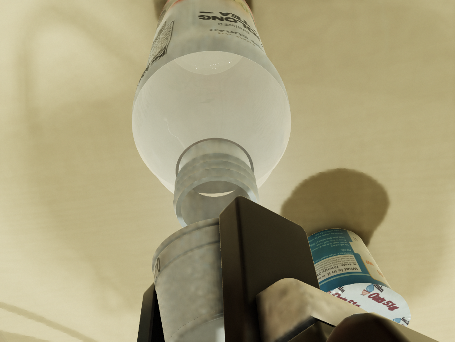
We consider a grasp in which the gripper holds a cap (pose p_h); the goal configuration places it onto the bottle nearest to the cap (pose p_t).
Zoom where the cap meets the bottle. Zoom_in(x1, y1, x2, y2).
zoom_in(60, 92, 310, 342)
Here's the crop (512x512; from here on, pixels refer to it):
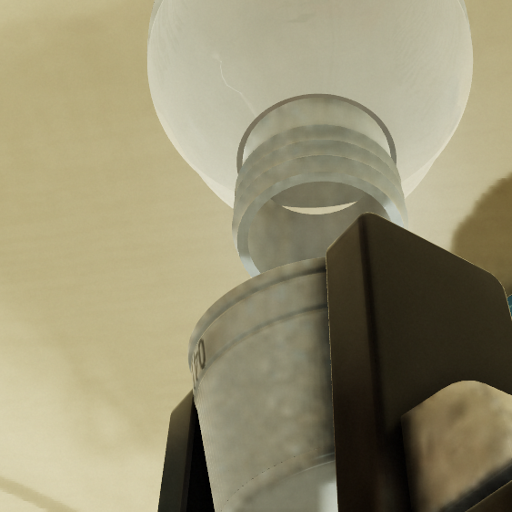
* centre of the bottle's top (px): (321, 241)
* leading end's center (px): (315, 335)
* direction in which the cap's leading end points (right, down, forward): [-0.20, -0.70, 0.68]
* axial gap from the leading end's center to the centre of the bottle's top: 20.8 mm
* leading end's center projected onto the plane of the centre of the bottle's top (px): (311, 234)
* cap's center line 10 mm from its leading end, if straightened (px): (318, 395)
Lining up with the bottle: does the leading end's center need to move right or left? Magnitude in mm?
1.4 mm right
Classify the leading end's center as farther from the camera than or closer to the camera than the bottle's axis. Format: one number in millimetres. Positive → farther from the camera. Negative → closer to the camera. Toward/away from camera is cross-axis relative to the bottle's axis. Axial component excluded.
-1.4
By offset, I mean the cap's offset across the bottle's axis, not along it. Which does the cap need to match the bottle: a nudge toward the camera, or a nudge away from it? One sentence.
It needs a nudge away from the camera.
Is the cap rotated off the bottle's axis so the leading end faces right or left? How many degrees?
8° left
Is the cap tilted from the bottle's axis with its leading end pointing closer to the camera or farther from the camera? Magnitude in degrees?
13° closer
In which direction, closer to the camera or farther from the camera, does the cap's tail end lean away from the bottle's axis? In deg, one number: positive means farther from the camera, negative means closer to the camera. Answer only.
13
